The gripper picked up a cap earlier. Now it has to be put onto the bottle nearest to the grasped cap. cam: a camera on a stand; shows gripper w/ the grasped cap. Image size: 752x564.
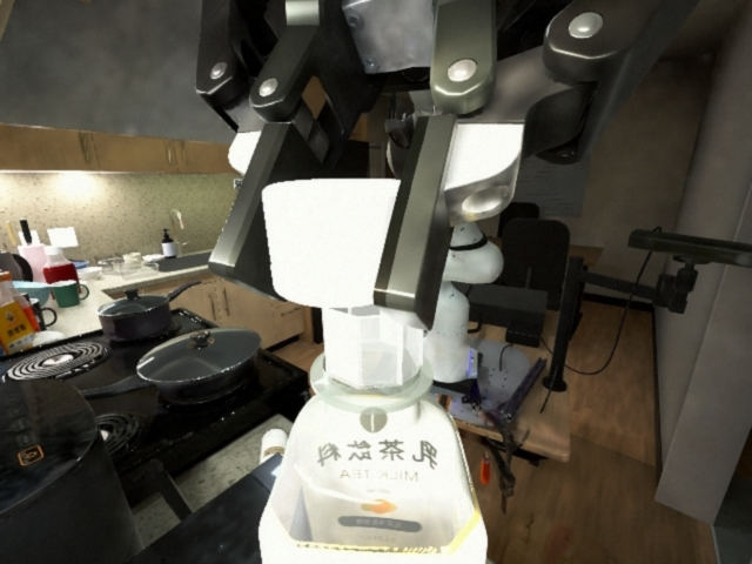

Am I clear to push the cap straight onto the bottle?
No. Tilt the cap's top 7 degrees away from the viewer, pivoting on its leading end. Shift the cap 6 mm to the right and 4 mm away from the viewer. Then slide it straight on.
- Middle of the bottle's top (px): (370,297)
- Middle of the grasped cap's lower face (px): (344,279)
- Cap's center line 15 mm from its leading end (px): (339,216)
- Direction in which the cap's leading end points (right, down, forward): [0.03, 0.91, 0.41]
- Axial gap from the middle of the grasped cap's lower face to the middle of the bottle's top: 6 mm
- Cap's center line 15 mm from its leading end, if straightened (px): (341,214)
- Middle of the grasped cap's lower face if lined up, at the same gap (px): (370,274)
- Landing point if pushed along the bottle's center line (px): (345,304)
